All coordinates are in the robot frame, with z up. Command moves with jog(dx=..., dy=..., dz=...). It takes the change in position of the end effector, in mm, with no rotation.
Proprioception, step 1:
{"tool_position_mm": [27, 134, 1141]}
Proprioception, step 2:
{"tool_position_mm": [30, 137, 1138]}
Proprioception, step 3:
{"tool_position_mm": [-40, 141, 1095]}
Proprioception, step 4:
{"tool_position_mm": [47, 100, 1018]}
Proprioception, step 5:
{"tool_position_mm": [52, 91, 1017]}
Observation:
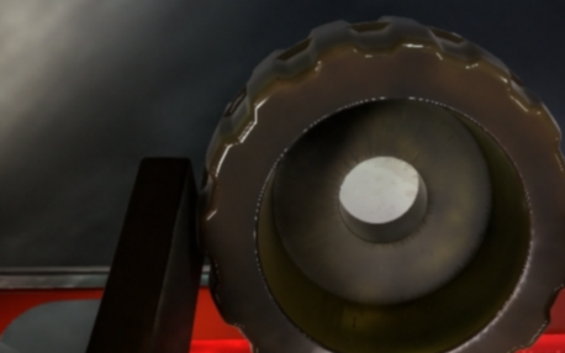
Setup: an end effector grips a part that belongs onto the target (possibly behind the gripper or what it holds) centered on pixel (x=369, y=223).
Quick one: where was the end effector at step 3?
[-40, 141, 1095]

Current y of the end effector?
91 mm

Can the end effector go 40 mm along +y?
jog(dx=0, dy=40, dz=0)
